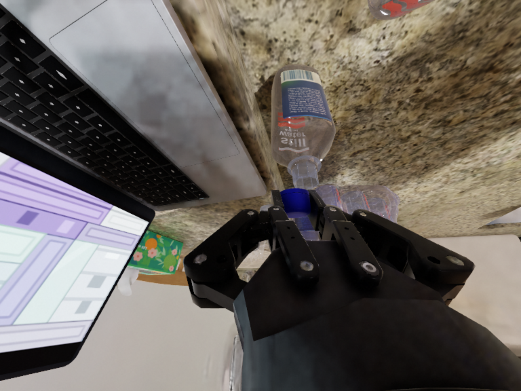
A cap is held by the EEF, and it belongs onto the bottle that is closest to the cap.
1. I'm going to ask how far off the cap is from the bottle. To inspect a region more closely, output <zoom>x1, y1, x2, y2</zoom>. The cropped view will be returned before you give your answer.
<zoom>260, 140, 360, 240</zoom>
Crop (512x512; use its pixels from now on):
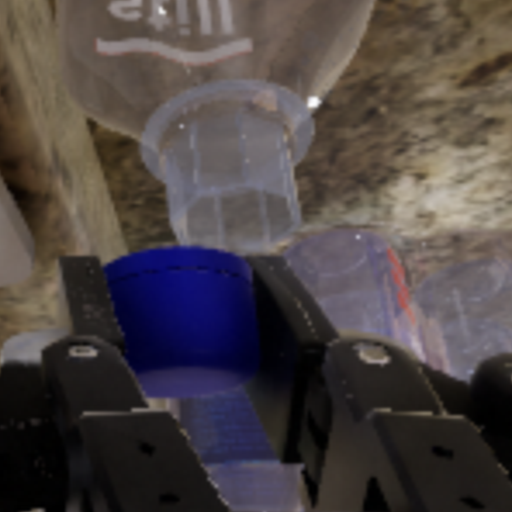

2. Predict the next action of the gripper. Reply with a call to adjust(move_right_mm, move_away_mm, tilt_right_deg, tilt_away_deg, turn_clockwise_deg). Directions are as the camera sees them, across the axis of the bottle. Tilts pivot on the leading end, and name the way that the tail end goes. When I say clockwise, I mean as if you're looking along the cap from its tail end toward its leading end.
adjust(12.6, -5.7, 1, -11, 0)
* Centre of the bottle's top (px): [235, 222]
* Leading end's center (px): [170, 276]
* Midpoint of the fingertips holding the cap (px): [163, 307]
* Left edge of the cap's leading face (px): [93, 283]
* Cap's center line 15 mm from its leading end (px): [176, 354]
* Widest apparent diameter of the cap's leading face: 159 px
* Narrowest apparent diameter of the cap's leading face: 56 px
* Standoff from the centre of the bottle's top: 6.8 mm
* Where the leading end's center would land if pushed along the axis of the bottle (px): [168, 247]
